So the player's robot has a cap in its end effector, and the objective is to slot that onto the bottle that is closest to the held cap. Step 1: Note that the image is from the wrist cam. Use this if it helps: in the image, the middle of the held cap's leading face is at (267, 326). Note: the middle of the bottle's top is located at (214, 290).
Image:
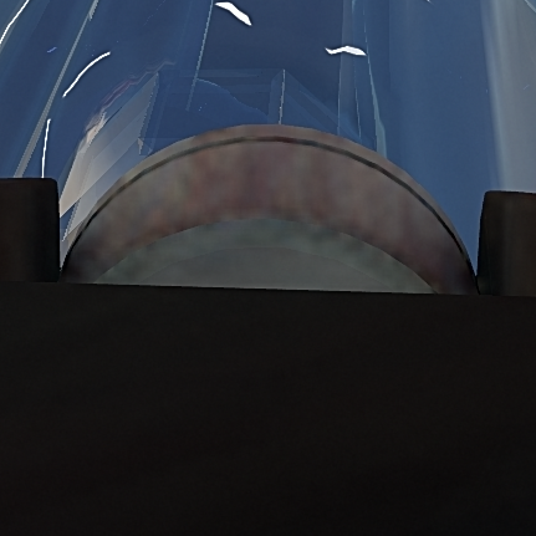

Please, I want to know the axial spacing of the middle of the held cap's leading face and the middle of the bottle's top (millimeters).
2
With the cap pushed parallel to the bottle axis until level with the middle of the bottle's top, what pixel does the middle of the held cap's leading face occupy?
(268, 312)
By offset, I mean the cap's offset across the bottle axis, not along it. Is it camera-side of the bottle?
No.
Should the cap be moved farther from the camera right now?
No
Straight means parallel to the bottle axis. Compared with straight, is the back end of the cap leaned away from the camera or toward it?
Toward the camera
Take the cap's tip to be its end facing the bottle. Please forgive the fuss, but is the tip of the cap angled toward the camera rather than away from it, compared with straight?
No
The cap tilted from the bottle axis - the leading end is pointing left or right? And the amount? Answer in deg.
1° left
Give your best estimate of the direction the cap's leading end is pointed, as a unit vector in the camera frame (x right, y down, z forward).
[0.05, -0.26, 0.96]
